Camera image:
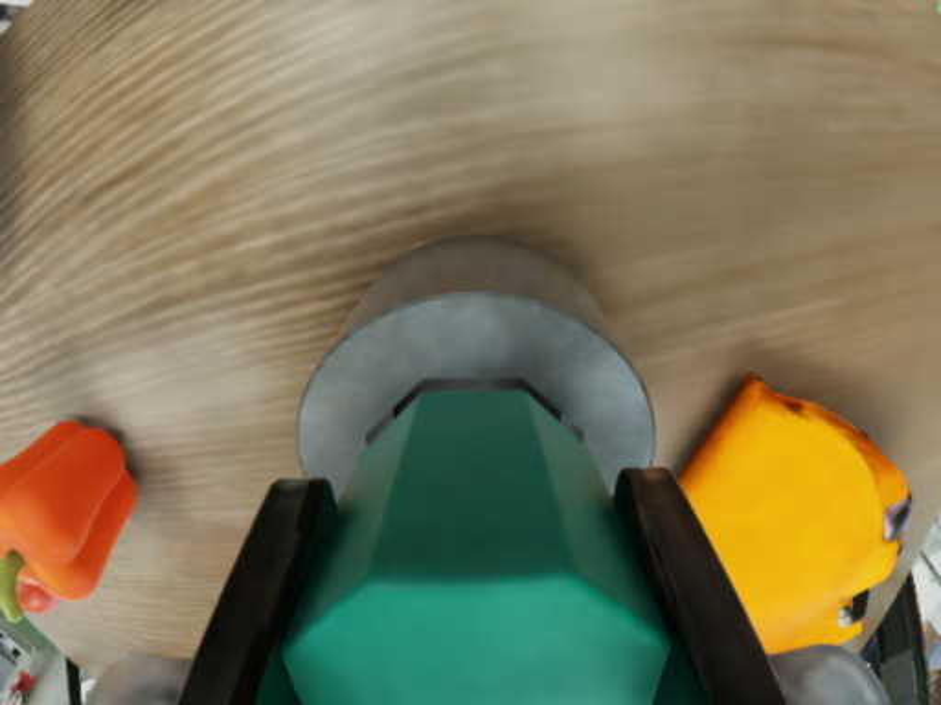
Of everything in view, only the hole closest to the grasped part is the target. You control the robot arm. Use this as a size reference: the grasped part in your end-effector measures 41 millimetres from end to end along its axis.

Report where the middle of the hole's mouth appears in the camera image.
x=475, y=470
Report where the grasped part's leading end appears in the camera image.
x=475, y=495
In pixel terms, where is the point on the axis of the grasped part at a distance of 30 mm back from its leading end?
x=476, y=636
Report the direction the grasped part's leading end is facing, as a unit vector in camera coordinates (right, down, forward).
[0.01, -0.27, 0.96]
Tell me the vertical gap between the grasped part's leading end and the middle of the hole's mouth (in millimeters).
8.4 mm
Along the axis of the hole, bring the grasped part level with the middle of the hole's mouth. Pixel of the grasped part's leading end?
x=476, y=463
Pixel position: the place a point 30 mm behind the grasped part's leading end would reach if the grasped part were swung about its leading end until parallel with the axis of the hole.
x=471, y=661
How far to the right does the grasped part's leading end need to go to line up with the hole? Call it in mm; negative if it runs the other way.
-0.2
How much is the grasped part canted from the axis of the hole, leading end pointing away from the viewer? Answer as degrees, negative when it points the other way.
10
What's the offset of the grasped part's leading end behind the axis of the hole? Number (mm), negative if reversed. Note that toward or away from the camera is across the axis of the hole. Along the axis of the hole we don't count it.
-1.6
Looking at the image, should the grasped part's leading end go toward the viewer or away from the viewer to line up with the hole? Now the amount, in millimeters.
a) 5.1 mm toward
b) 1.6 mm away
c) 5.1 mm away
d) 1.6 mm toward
b
